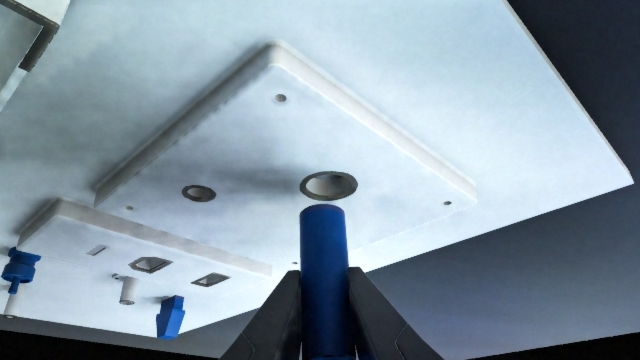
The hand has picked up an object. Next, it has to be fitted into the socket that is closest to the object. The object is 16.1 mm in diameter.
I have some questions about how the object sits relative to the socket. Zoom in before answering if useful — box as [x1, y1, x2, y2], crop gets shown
[170, 100, 430, 360]
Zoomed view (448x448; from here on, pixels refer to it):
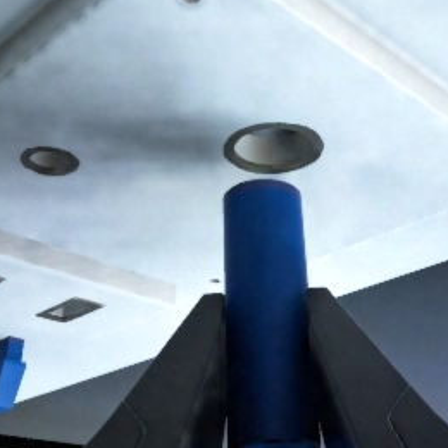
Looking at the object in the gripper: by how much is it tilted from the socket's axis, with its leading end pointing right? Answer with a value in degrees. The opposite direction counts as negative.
-1
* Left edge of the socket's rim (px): [233, 150]
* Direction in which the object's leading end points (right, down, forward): [-0.04, -0.84, 0.53]
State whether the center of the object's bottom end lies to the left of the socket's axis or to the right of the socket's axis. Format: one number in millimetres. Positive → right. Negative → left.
-3
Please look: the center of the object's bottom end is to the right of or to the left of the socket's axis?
Left
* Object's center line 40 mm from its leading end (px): [272, 396]
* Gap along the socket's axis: 13 mm
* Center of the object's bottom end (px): [262, 196]
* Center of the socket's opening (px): [273, 149]
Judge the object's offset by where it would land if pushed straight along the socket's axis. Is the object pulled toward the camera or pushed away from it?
pulled
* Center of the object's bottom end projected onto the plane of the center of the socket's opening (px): [260, 142]
